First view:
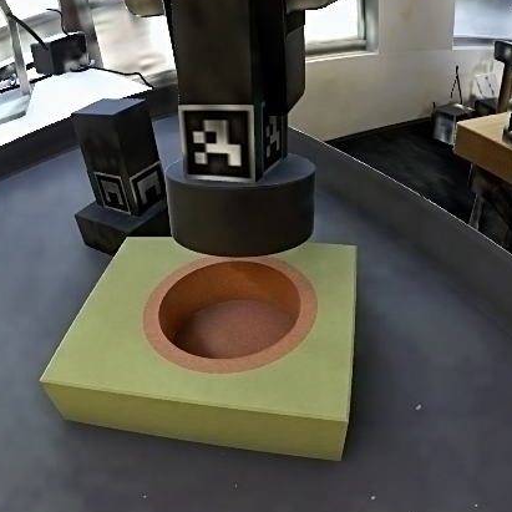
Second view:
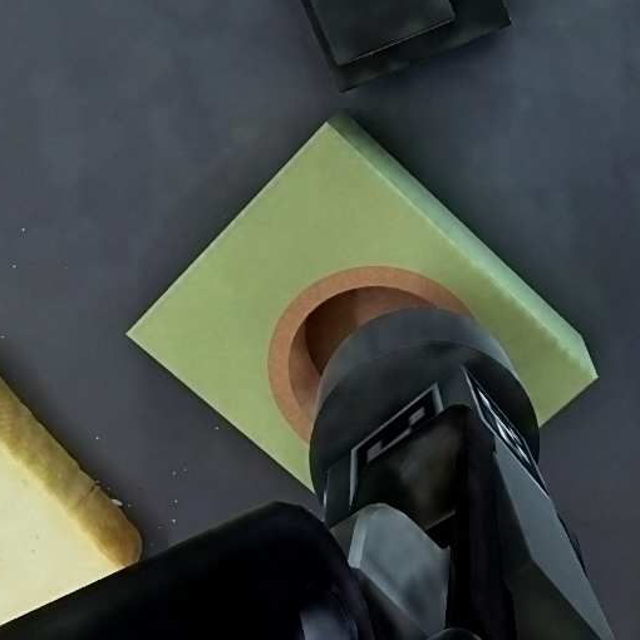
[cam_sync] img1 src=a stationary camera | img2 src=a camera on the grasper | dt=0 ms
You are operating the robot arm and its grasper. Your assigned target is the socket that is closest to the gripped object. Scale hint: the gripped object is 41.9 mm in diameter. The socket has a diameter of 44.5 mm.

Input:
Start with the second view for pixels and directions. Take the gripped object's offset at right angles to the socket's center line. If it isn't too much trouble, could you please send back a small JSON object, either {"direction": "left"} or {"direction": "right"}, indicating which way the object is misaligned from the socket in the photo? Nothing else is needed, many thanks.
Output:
{"direction": "right"}

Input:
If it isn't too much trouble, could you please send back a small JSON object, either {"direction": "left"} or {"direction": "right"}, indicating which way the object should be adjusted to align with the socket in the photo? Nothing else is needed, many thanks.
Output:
{"direction": "left"}
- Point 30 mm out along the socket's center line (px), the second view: (361, 452)

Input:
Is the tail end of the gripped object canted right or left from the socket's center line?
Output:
Right

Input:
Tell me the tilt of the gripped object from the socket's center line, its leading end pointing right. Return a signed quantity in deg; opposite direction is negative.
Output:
-7.2
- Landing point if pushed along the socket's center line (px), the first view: (248, 281)
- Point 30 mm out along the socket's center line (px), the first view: (216, 221)

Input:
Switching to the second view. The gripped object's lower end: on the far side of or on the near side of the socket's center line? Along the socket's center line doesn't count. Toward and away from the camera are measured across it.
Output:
Near side

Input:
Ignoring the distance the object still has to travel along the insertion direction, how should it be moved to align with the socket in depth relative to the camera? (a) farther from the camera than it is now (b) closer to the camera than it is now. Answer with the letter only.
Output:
a
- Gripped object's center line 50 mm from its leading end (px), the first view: (236, 54)
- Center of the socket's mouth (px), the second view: (378, 371)
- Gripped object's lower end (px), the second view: (417, 403)
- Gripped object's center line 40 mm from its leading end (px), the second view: (442, 535)
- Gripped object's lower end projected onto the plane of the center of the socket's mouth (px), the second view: (422, 351)
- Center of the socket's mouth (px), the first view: (228, 304)

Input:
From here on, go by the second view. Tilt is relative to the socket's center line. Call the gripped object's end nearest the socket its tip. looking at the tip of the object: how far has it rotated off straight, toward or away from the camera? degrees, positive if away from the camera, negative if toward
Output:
+7.3°

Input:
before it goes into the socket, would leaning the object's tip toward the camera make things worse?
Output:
no
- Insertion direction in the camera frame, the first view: [0.11, 0.65, 0.76]
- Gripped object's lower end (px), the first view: (242, 226)

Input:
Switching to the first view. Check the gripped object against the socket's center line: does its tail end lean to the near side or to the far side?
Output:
Far side

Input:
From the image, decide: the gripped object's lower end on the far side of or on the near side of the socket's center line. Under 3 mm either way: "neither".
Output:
Far side

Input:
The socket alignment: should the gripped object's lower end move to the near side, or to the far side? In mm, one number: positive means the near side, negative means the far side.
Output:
+10
